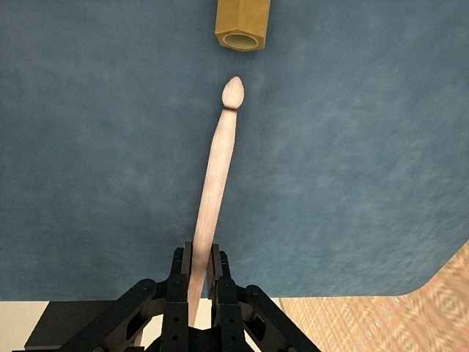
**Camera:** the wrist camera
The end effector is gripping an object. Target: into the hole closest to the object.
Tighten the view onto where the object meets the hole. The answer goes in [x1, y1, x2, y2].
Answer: [150, 30, 300, 180]
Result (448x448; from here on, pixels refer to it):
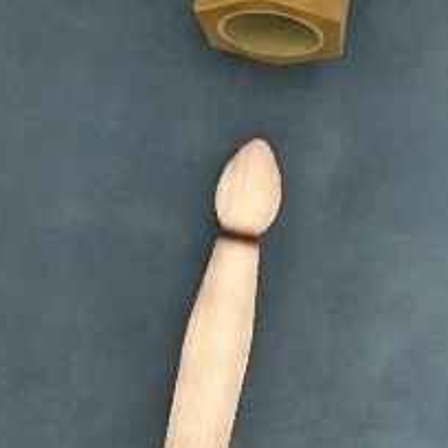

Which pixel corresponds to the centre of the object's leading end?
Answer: [260, 138]

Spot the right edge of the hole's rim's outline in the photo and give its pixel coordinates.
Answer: [318, 41]

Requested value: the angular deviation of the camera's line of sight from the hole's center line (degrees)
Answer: 69 degrees

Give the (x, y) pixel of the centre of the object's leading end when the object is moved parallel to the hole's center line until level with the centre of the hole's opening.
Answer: [270, 50]

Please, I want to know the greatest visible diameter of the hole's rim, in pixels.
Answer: 97 px

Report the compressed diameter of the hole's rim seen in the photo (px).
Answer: 40 px

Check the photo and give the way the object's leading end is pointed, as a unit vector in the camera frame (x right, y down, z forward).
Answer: [0.21, -0.92, -0.33]

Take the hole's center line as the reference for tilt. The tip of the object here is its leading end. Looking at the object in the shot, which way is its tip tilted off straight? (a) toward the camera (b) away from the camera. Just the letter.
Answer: a

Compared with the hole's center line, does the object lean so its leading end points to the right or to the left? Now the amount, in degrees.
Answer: Right, 5 degrees

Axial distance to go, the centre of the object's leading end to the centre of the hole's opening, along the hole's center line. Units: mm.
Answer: 16.9 mm

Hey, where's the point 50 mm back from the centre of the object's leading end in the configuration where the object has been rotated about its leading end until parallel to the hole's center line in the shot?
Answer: [232, 379]

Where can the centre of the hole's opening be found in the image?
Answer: [270, 34]

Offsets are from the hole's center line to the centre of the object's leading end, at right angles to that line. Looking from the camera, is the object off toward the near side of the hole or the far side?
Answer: Far side

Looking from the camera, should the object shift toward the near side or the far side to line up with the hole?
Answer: Near side
